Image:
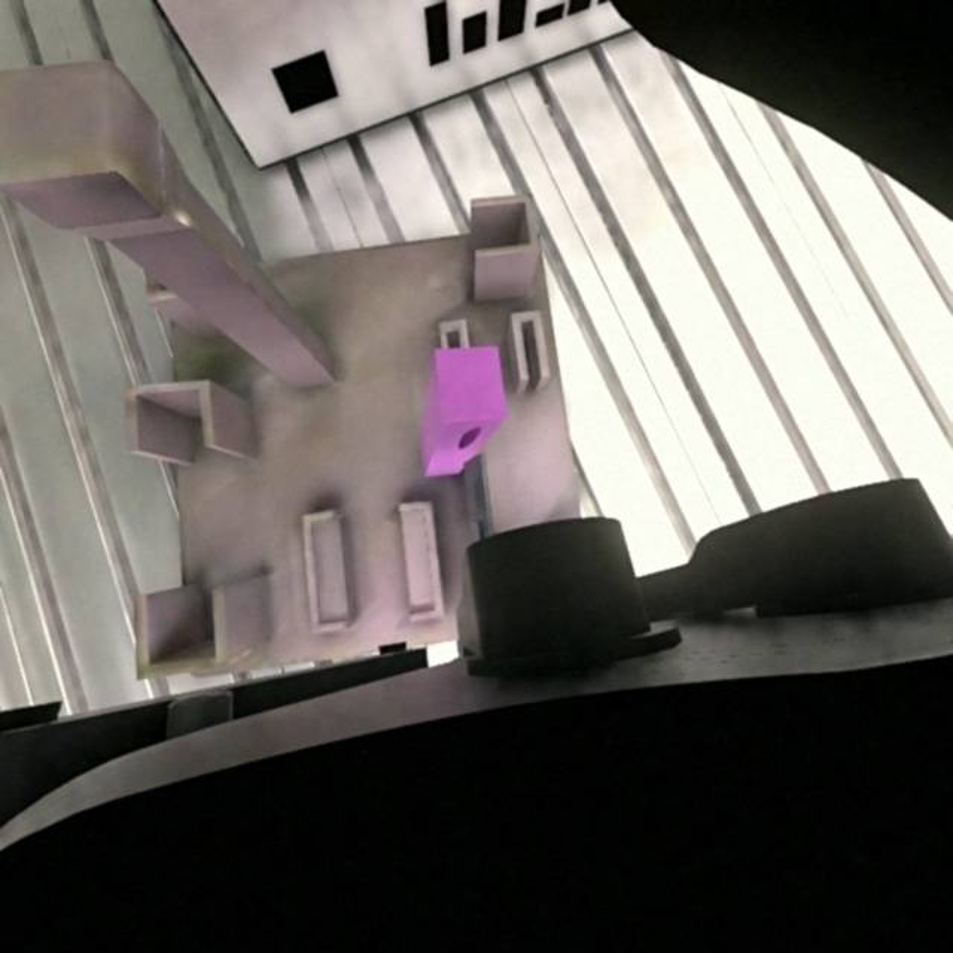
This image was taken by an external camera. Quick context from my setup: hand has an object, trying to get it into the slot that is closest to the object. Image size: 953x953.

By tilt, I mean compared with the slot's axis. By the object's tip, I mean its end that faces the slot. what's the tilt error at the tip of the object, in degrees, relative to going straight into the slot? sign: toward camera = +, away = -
+4°
